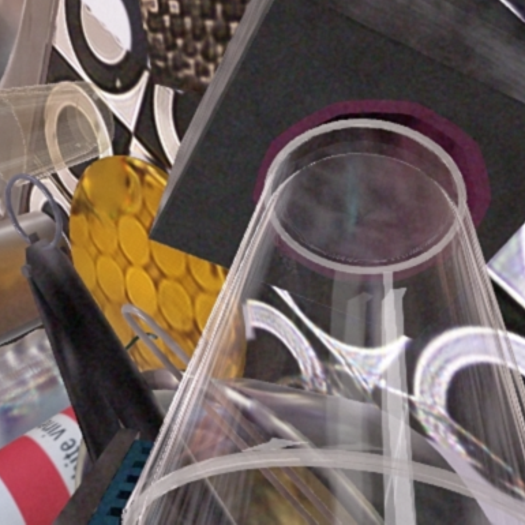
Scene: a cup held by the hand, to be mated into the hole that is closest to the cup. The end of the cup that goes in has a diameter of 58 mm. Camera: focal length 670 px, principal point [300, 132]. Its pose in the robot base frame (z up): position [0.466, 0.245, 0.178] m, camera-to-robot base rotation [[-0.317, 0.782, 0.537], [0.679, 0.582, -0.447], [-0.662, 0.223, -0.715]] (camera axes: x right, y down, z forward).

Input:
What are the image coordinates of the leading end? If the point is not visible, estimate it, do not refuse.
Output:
[363, 200]

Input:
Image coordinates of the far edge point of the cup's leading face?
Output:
[368, 270]

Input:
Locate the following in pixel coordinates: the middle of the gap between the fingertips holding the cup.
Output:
[343, 504]

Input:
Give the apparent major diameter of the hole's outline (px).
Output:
208 px

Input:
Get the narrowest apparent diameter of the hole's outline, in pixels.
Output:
160 px

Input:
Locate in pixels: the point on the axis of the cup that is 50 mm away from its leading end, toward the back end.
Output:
[354, 365]

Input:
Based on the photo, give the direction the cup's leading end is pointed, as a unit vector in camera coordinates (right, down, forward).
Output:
[0.11, -0.58, 0.81]

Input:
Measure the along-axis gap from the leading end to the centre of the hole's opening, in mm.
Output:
13.2 mm

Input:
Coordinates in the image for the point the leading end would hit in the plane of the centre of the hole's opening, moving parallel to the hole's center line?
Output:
[361, 169]

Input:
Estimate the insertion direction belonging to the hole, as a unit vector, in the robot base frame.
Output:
[0.00, -0.67, -0.75]

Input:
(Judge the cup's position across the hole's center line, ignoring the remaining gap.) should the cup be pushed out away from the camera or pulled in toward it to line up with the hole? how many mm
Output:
pushed out away from the camera, 10.7 mm

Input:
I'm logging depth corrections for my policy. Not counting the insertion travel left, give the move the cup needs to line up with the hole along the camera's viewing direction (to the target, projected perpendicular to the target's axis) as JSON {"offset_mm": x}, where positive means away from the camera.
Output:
{"offset_mm": 10.7}

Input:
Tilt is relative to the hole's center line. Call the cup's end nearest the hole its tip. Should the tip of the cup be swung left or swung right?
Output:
It should be swung left.

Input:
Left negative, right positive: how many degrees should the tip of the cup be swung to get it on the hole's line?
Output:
-4°
